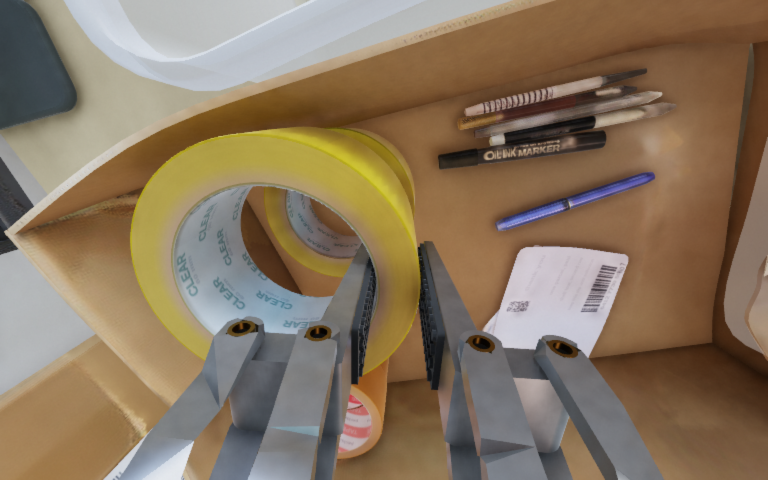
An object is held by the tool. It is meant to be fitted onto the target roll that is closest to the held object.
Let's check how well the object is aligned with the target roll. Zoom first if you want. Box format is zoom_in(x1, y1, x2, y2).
zoom_in(160, 20, 540, 400)
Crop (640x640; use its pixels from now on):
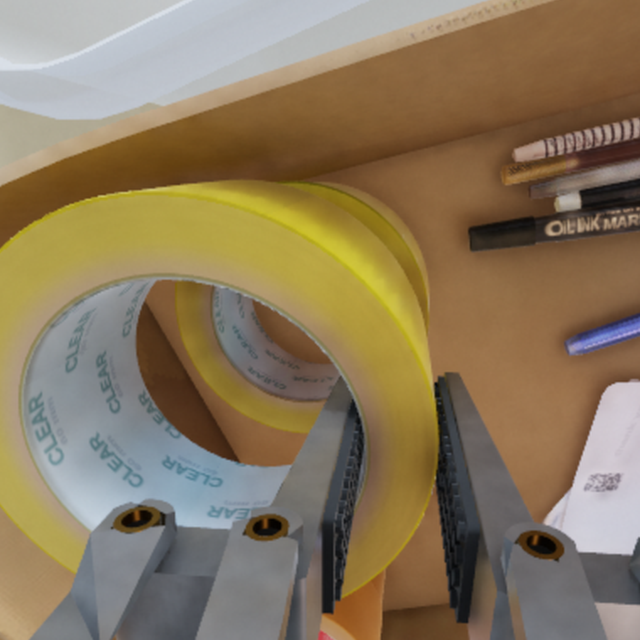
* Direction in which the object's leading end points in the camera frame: [0.05, -0.39, 0.92]
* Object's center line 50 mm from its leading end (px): [210, 427]
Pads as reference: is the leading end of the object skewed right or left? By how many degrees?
0°
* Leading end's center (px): [260, 357]
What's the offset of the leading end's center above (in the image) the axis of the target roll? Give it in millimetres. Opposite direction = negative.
+1
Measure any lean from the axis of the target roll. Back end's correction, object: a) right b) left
b
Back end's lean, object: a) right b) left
a
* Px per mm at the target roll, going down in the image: 2.1
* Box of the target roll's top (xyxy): [174, 181, 429, 434]
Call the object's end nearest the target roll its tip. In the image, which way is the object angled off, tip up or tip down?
Tip up
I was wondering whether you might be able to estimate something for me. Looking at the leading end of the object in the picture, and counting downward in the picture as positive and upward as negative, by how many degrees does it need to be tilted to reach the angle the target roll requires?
+3°
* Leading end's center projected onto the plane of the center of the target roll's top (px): [300, 316]
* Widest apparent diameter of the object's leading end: 343 px
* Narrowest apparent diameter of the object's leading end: 302 px
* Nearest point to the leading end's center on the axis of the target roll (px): [259, 360]
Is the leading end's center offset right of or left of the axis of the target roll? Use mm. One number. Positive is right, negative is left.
+1
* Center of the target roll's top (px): [299, 318]
